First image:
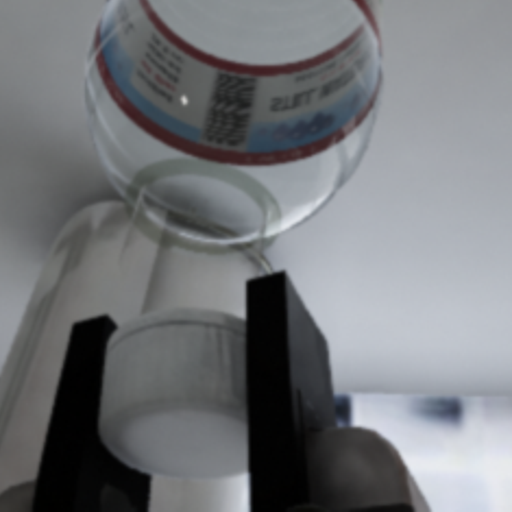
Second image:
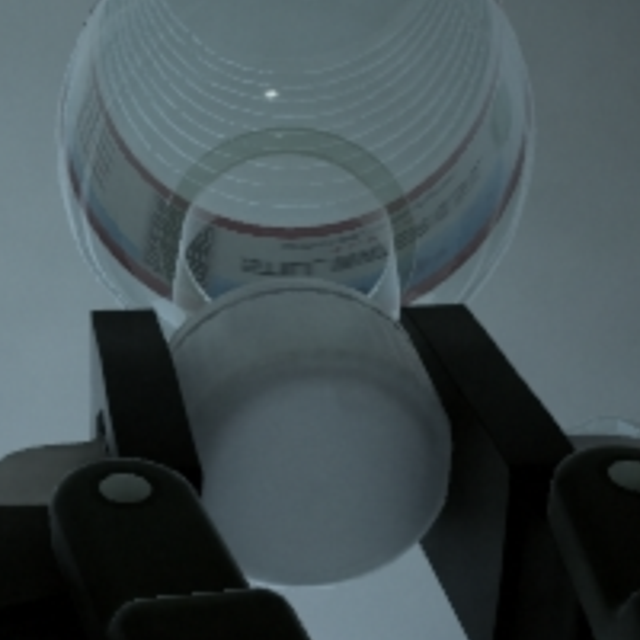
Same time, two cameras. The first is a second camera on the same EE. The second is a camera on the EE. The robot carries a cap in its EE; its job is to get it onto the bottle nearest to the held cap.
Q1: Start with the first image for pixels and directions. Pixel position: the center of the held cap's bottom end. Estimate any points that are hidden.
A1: (191, 357)

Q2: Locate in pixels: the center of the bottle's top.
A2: (200, 216)

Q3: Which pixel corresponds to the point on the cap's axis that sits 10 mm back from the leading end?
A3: (189, 414)

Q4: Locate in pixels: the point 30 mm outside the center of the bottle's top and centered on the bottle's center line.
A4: (167, 368)

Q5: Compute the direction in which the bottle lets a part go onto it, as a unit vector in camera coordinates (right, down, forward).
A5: [0.21, -0.71, 0.68]

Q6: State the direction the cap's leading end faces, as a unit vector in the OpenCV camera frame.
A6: [0.06, -0.66, 0.75]

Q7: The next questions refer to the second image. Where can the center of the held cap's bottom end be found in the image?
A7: (284, 400)

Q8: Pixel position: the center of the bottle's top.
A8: (285, 250)

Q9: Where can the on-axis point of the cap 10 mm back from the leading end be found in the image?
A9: (301, 450)

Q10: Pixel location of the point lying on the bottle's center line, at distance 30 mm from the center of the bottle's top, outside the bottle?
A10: (283, 373)

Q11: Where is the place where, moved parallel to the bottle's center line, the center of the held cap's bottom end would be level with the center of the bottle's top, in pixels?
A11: (286, 295)

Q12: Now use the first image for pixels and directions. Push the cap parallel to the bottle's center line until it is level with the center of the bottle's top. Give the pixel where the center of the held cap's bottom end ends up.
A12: (215, 235)

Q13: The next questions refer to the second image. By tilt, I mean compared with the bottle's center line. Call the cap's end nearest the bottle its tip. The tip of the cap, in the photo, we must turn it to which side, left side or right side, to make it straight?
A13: right

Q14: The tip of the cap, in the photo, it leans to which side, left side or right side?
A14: left

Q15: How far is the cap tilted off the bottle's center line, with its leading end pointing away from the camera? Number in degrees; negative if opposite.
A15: 0

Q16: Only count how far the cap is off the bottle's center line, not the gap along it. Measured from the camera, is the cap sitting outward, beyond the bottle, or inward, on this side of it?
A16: Outward

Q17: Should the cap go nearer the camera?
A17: Yes
